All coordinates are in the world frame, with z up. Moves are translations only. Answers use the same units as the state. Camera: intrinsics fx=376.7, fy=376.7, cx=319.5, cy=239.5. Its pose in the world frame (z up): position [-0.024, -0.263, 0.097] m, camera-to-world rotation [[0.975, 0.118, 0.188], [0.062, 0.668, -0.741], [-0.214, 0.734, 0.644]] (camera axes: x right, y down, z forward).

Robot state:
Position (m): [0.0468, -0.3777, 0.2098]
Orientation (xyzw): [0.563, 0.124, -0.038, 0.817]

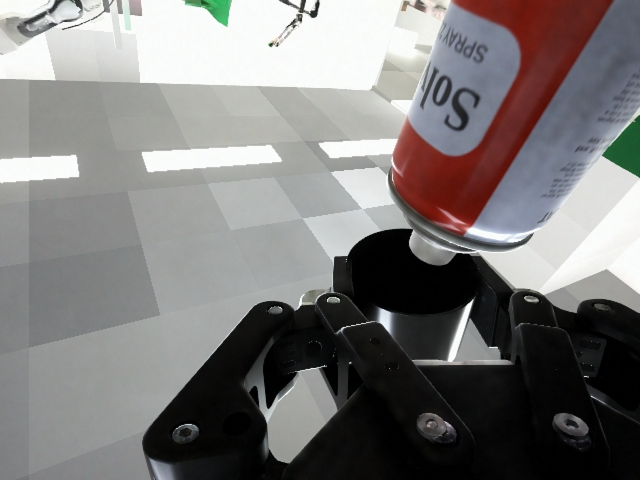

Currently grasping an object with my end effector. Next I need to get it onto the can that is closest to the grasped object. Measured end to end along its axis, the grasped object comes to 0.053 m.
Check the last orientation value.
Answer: [0.563, 0.124, -0.038, 0.817]

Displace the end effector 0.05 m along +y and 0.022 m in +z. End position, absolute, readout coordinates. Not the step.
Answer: [0.0468, -0.3277, 0.2318]

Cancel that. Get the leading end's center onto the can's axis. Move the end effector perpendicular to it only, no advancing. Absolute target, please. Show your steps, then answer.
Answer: Now at [0.0468, -0.3777, 0.2098]
Move by [0.0022, 0.0026, 0.0000]
x: 0.0468 + 0.0022 = 0.0490
y: -0.3777 + 0.0026 = -0.3751
z: 0.2098 + 0.0000 = 0.2098
Answer: [0.0490, -0.3751, 0.2098]
